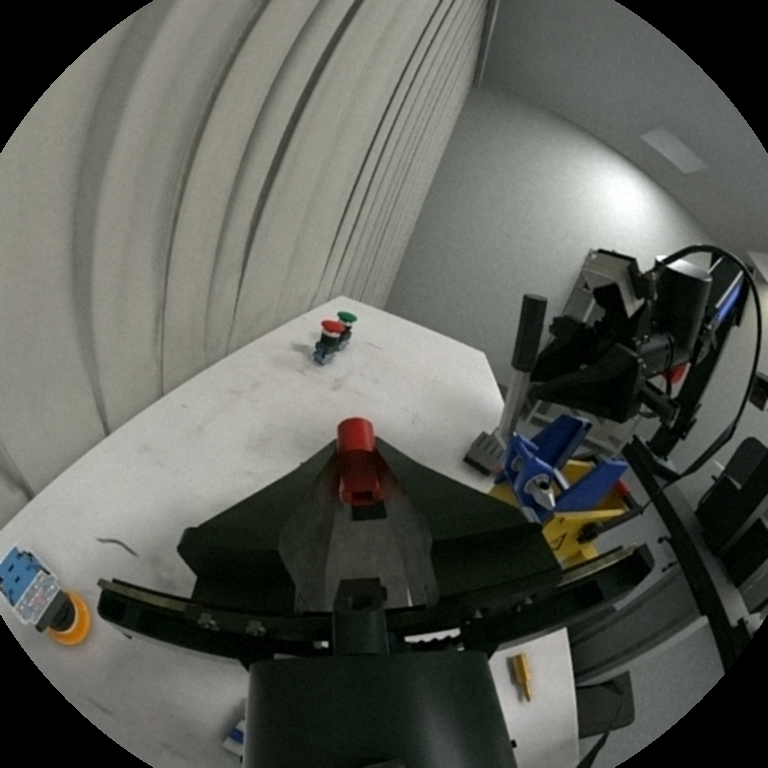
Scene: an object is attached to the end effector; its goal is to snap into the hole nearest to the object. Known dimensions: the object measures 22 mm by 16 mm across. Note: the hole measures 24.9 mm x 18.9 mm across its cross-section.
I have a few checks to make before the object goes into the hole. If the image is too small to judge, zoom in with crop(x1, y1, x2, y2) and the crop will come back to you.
crop(290, 400, 420, 530)
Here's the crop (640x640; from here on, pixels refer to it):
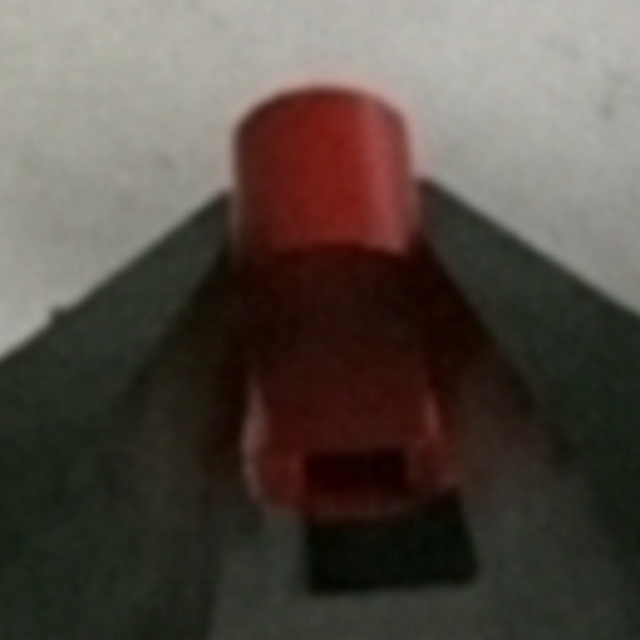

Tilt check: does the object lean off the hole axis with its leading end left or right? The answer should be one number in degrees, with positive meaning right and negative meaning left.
-6

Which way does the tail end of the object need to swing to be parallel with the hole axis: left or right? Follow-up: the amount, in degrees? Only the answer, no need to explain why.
left, 6 degrees

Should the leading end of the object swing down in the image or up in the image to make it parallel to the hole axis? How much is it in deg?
up, 13 degrees

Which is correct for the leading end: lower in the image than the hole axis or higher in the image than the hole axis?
higher

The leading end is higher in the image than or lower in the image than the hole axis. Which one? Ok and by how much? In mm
higher, 5.9 mm

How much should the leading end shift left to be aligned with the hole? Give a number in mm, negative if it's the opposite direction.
-0.7

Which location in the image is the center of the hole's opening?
(366, 513)

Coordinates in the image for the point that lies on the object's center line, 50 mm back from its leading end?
(325, 219)

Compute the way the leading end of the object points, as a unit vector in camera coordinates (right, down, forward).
[-0.01, 0.70, 0.72]

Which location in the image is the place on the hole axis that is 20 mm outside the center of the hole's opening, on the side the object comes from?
(337, 484)

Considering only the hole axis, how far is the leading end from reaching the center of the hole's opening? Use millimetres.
Hard to tell when looking along the axis: probably 1 to 20 mm. A look from the side would help.

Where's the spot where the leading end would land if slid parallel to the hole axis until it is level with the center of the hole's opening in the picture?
(361, 464)

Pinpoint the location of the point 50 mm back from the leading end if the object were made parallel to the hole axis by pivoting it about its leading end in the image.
(260, 340)
